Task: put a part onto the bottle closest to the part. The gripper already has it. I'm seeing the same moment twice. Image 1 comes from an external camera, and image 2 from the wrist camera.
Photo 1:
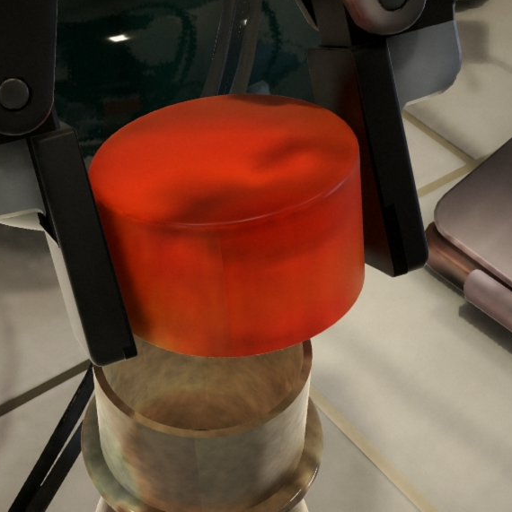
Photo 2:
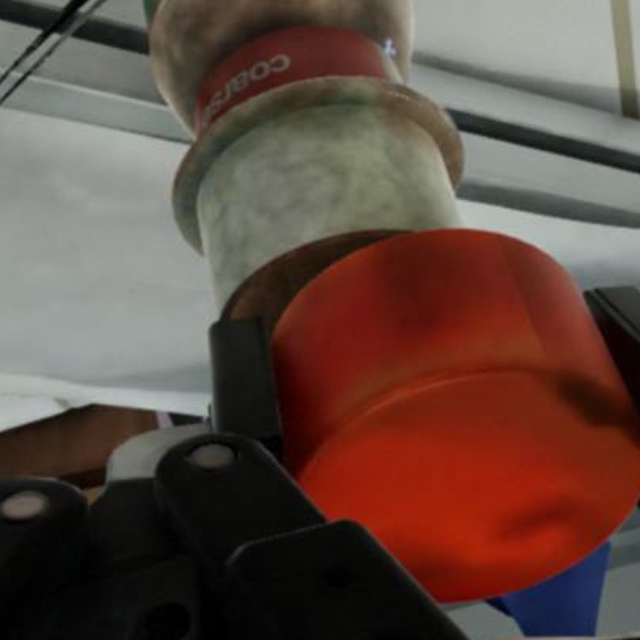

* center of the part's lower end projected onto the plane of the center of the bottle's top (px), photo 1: (234, 320)
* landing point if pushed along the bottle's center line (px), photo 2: (407, 290)
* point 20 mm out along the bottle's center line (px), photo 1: (200, 266)
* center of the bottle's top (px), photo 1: (201, 348)
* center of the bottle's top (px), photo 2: (351, 315)
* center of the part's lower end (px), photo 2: (426, 353)
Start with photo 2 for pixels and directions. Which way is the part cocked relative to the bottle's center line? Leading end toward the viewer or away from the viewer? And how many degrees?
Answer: 13° away
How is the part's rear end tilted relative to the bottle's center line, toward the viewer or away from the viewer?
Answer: toward
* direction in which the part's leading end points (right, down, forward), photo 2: [-0.08, -0.62, 0.78]
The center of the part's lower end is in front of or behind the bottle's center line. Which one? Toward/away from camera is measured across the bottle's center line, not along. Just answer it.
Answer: in front
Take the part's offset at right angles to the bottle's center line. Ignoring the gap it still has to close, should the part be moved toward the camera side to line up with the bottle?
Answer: No
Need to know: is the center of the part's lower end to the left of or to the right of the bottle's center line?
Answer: right
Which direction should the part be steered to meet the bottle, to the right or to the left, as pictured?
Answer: It should be steered to the left.
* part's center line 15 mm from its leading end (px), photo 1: (226, 204)
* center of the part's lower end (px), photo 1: (235, 279)
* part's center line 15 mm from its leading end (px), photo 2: (452, 437)
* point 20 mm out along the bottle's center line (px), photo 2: (382, 440)
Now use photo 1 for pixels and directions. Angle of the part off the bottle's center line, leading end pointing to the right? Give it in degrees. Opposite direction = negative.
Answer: +7
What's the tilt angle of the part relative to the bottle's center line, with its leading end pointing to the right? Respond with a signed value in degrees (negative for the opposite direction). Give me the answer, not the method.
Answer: +7
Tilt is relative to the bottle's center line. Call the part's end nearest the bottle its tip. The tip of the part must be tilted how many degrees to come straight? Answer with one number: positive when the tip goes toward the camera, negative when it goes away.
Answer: -11°
